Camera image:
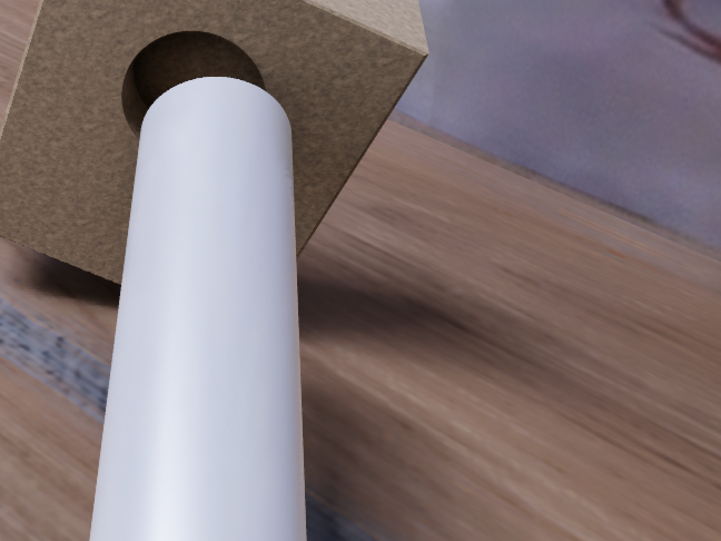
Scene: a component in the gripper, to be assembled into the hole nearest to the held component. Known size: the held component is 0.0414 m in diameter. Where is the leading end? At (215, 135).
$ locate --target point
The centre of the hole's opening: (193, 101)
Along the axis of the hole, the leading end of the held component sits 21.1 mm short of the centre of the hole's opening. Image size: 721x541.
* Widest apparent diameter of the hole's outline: 145 px
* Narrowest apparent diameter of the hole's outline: 134 px
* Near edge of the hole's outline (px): (207, 32)
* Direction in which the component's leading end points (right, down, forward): [0.08, -0.78, 0.62]
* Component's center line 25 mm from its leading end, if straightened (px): (206, 182)
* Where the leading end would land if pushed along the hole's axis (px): (222, 101)
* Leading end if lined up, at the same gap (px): (184, 135)

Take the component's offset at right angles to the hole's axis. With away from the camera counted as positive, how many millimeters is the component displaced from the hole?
-2 mm

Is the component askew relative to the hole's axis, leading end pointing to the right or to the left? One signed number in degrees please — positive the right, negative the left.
-6

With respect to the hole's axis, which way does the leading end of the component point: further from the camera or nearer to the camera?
Nearer

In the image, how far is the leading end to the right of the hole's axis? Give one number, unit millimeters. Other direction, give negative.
8

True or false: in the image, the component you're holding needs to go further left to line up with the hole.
True
